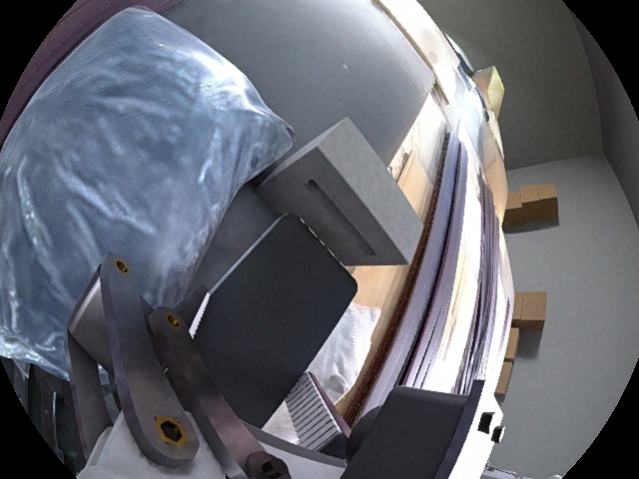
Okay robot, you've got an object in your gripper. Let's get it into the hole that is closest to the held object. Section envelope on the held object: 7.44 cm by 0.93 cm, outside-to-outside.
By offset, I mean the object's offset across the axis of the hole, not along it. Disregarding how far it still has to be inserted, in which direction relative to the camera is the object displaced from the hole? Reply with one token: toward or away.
away

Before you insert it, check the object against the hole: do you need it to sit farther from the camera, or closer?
Closer

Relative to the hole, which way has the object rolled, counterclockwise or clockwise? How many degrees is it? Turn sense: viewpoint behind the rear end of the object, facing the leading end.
counterclockwise, 6.5°

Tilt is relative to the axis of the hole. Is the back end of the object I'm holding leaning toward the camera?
Yes.

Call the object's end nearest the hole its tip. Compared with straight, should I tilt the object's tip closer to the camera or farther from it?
Closer to the camera.

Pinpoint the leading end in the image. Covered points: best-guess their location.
(325, 250)

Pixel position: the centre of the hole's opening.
(343, 221)

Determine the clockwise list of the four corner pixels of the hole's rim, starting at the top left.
(302, 183), (312, 178), (378, 255), (366, 255)

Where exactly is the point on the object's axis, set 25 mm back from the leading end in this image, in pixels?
(304, 277)

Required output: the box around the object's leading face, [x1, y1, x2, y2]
[289, 211, 359, 282]

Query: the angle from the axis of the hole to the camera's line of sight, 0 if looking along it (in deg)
56.6°

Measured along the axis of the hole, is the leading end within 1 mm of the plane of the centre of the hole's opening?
no

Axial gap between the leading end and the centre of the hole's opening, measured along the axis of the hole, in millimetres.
24.0 mm

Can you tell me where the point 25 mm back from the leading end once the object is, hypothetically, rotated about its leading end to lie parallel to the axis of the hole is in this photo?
(306, 280)

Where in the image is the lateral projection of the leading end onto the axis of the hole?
(326, 247)

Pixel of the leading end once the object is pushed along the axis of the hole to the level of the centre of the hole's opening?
(341, 224)

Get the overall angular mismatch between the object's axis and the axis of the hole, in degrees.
6.2°
